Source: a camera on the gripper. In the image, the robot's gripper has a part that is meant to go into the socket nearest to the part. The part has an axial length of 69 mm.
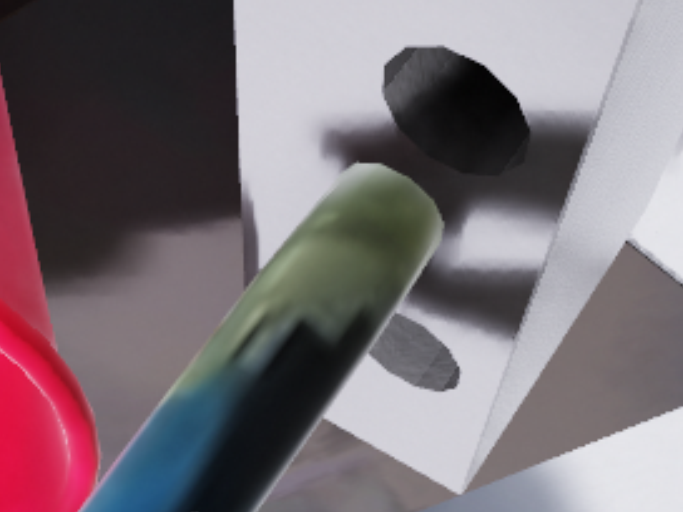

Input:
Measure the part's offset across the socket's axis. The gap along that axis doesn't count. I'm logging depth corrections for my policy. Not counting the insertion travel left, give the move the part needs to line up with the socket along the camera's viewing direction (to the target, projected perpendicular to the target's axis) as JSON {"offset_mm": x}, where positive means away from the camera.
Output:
{"offset_mm": -5}
